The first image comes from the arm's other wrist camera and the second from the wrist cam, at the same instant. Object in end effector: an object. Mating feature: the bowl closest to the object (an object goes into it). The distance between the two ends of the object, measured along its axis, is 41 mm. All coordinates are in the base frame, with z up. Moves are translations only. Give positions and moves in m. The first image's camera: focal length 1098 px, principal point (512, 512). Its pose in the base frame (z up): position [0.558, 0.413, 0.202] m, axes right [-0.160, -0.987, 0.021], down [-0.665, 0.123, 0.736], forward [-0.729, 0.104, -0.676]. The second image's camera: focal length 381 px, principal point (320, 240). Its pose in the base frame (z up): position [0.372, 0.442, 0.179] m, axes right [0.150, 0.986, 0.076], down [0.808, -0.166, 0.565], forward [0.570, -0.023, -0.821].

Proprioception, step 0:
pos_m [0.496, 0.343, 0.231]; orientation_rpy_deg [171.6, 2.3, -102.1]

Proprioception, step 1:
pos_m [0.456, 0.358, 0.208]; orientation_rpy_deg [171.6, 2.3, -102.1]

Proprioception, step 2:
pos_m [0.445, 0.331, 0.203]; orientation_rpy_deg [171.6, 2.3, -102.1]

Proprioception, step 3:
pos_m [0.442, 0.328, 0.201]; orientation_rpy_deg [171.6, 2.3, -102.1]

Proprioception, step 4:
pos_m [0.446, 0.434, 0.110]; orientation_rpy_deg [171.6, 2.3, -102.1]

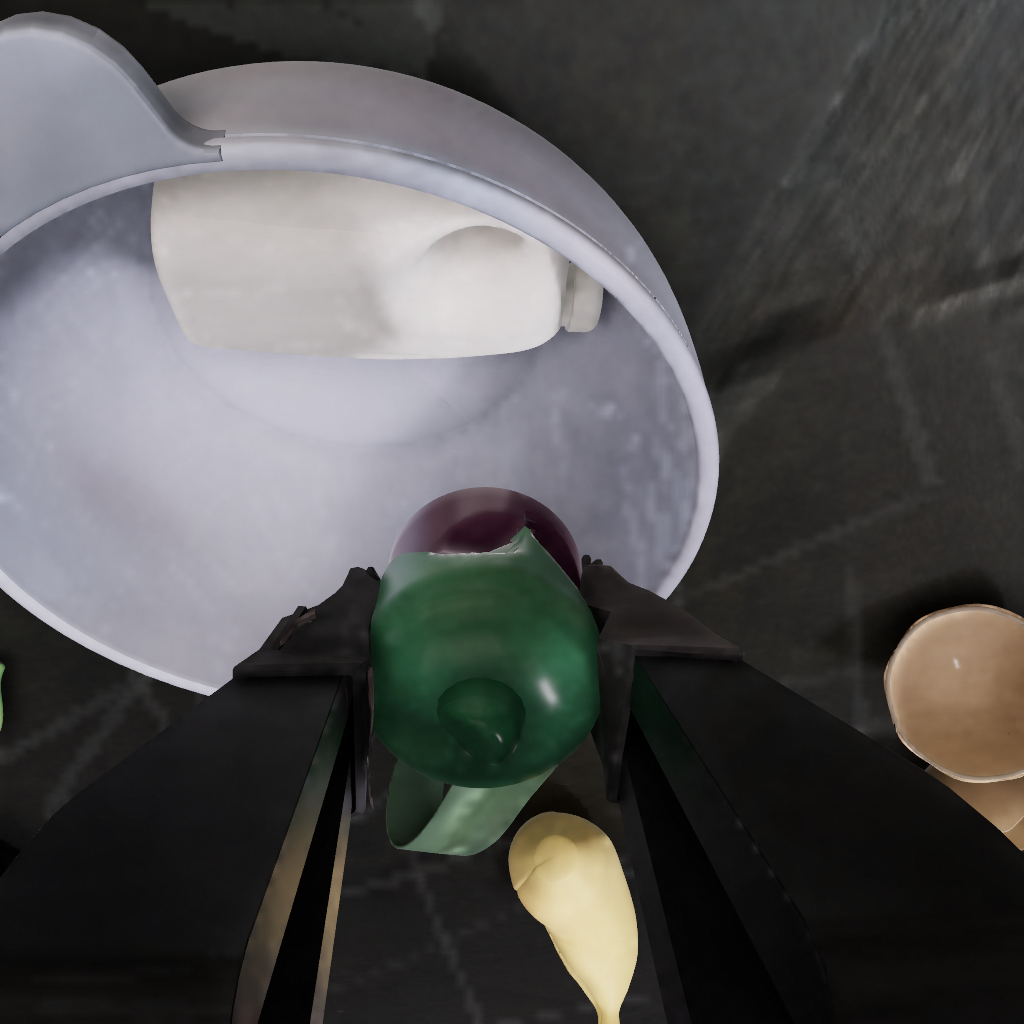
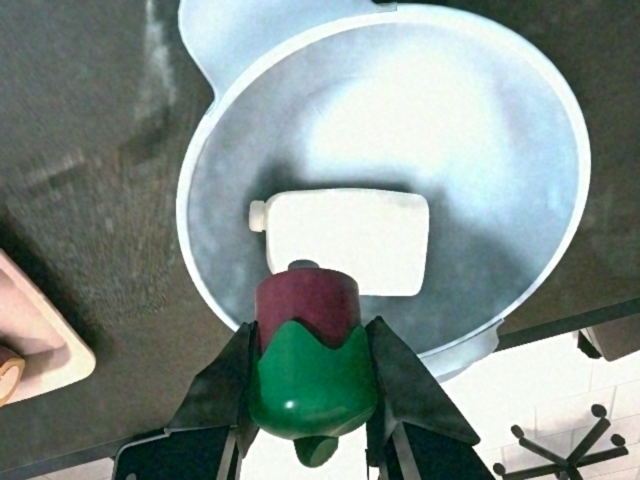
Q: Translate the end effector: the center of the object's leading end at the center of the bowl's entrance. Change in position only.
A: [0.000, 0.025, -0.017]
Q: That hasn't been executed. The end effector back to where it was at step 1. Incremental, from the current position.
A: [0.010, -0.076, 0.098]
